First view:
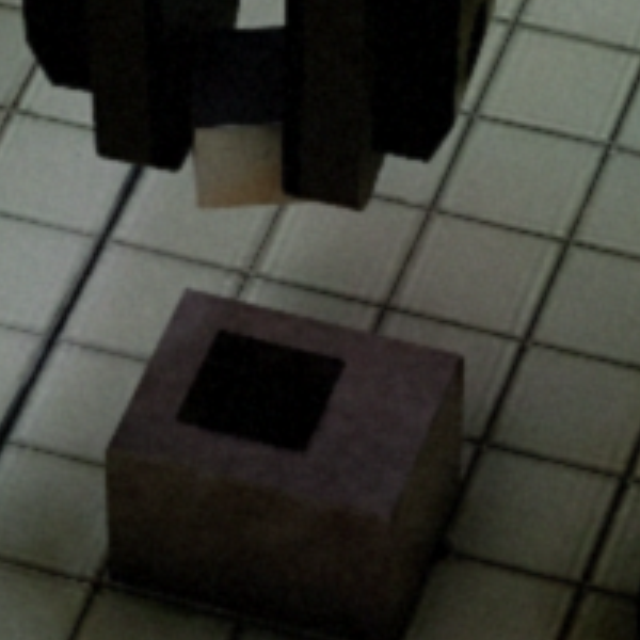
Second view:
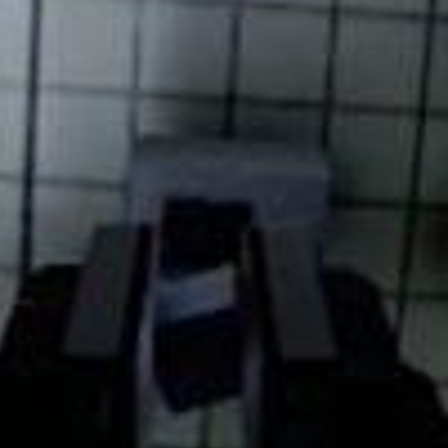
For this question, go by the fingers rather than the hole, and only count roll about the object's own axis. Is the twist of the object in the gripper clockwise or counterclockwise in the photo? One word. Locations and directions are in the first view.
counterclockwise
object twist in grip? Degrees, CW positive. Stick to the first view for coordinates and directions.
-20.1°
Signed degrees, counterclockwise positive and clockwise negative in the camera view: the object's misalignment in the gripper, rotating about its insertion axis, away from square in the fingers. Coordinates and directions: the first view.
20.1°
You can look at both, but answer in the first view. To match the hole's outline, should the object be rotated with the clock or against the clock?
with
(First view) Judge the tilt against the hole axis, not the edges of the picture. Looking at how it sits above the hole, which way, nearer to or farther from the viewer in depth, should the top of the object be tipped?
Away from the viewer
